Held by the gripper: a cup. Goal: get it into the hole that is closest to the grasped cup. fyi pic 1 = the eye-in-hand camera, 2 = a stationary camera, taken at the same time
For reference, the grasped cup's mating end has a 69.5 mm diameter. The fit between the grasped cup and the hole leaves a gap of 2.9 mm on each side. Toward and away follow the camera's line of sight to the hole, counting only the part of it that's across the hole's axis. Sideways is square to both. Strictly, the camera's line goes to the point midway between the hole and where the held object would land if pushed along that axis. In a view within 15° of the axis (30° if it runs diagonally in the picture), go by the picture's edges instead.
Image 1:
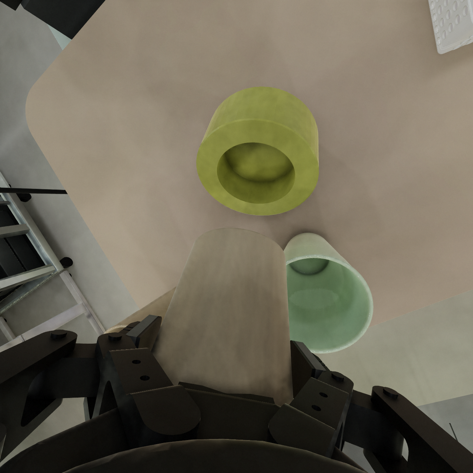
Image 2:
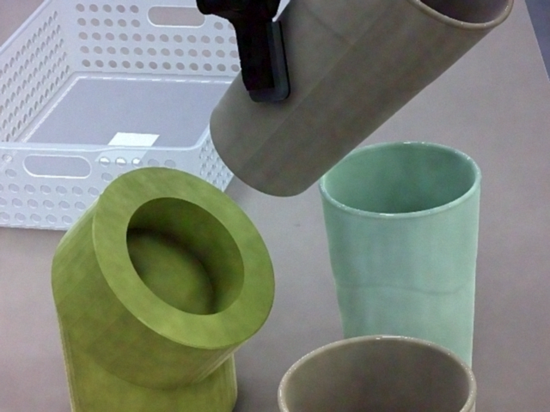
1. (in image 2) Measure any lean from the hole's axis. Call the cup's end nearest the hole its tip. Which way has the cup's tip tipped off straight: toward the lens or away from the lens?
Toward the lens, by 2.3°.

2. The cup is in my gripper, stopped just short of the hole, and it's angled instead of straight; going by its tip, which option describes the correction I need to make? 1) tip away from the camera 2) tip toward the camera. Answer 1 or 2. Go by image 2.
1

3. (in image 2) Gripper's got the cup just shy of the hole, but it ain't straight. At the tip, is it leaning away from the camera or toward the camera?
Toward

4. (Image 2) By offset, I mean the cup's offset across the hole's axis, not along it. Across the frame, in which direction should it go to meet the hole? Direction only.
right

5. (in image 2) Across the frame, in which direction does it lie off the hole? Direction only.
left

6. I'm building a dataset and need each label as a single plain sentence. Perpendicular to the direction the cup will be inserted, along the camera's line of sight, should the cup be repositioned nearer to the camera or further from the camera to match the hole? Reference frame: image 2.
It should be repositioned nearer to the camera.
